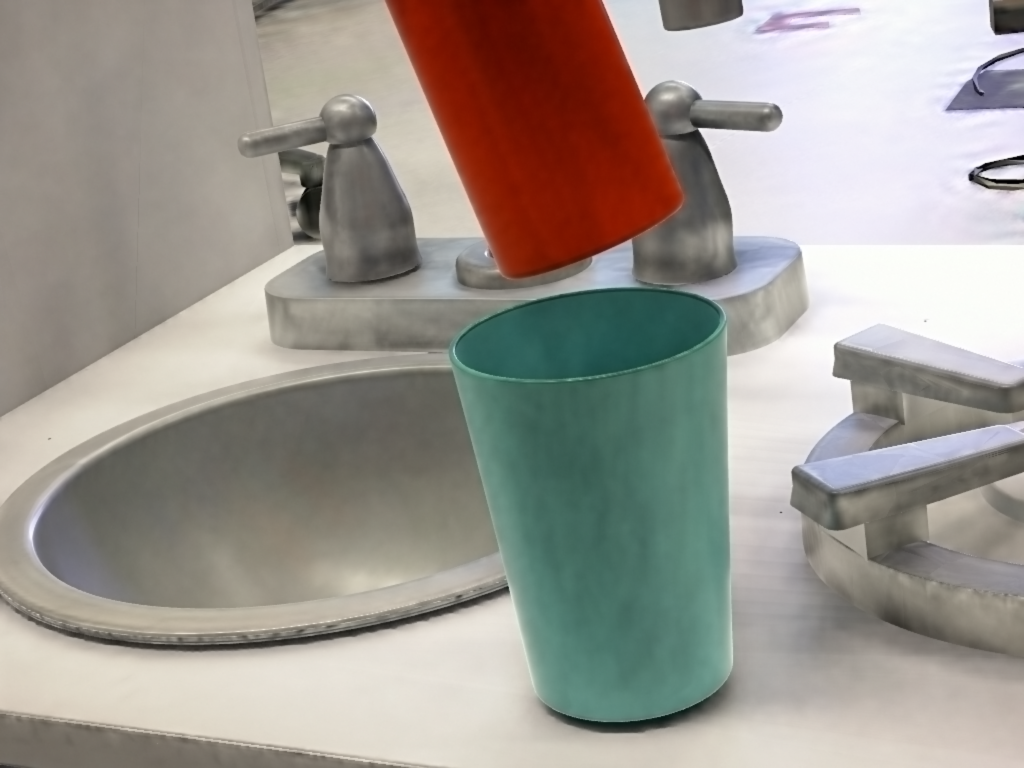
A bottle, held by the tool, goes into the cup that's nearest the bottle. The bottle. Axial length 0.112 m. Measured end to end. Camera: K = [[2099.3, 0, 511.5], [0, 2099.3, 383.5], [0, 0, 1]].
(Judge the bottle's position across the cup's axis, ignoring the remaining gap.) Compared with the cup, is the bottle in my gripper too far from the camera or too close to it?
It's too far from the camera.

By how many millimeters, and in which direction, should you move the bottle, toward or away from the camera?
10 mm toward the camera

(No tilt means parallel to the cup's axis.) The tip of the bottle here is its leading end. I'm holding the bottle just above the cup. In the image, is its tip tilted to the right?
Yes

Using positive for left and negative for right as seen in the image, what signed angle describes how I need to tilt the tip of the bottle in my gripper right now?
15.2°

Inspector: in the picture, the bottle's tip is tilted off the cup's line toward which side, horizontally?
Right

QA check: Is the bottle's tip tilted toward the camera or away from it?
The tip is tilted 7.3° toward the camera.

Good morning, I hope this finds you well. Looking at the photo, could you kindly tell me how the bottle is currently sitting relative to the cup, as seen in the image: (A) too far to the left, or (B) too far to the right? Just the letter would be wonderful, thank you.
B

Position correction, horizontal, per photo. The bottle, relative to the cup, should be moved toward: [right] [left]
Left
